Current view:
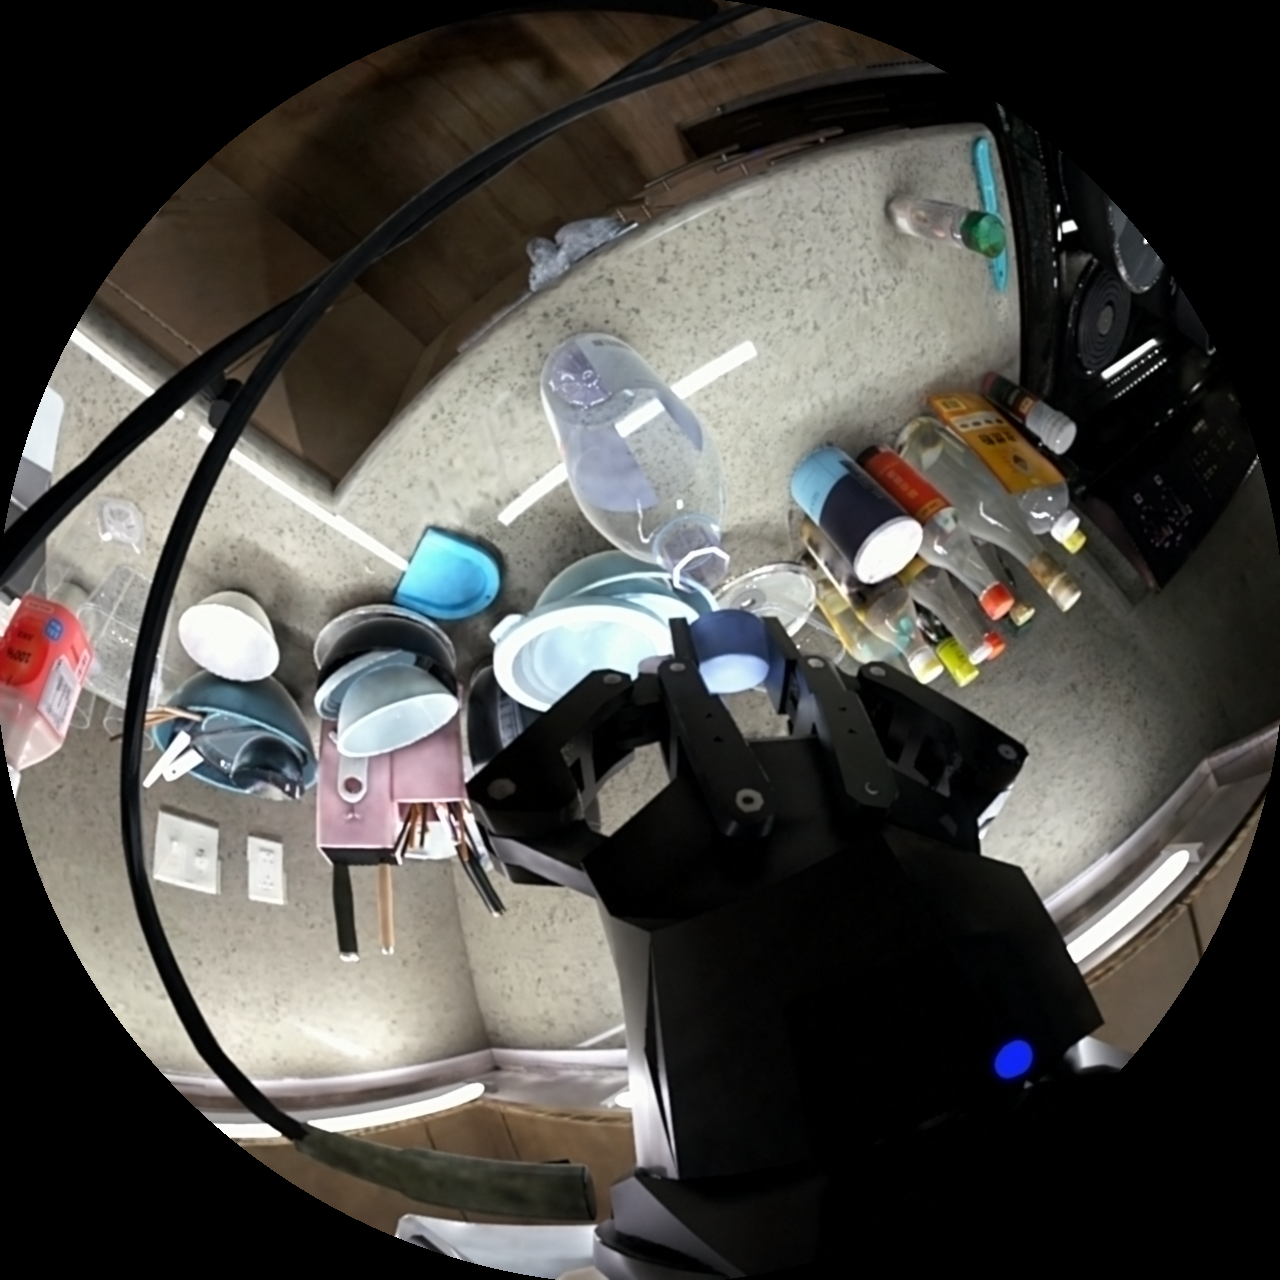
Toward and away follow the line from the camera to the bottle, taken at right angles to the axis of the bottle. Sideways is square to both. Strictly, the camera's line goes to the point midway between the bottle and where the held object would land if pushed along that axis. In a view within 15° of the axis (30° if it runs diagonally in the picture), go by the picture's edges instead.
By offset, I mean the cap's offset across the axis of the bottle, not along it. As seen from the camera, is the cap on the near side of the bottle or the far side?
far

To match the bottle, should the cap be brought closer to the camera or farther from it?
Closer

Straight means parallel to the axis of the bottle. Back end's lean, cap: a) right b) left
b

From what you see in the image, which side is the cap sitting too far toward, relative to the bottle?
The left

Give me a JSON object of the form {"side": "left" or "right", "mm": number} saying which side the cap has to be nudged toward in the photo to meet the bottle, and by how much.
{"side": "right", "mm": 3.2}

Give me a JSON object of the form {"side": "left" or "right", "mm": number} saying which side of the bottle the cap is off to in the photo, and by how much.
{"side": "left", "mm": 3.2}
